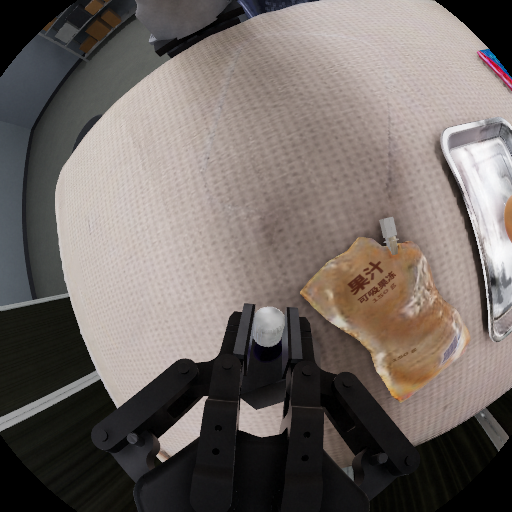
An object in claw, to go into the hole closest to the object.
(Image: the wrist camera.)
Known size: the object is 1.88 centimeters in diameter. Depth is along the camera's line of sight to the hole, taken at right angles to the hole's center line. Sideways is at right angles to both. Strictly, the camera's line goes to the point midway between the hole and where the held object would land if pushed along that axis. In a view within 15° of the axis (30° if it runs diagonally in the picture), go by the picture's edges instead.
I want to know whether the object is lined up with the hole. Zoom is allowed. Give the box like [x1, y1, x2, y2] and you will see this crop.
[220, 300, 320, 400]
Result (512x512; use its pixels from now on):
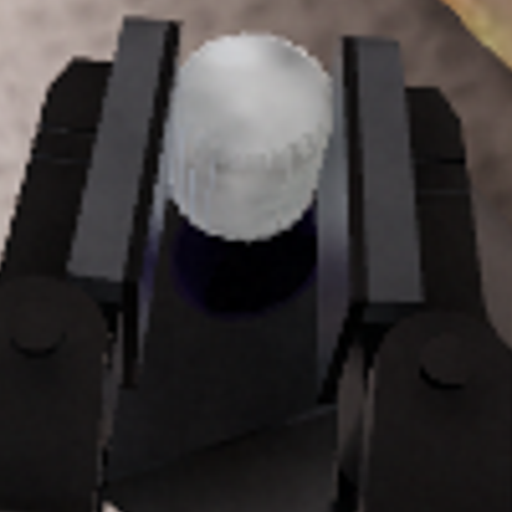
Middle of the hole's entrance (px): (248, 247)
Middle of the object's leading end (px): (242, 177)
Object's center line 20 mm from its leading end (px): (254, 94)
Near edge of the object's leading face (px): (270, 239)
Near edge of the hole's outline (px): (278, 302)
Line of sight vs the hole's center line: 36°
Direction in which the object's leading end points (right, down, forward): [-0.03, 0.76, 0.65]
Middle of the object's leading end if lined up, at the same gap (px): (233, 222)
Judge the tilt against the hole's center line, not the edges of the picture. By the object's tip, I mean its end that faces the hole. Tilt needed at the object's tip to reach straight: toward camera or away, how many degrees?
Toward, 15°
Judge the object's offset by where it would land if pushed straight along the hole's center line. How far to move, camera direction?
5.7 mm toward the camera.
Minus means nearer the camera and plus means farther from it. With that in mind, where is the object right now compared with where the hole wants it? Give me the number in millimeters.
+5.7 mm
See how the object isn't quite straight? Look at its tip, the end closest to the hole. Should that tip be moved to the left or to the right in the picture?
Right
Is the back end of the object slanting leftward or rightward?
It slants rightward.
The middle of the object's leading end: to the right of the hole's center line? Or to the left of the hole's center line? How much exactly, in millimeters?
Right, 3.7 mm
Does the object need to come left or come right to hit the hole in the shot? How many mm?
Left, 3.7 mm
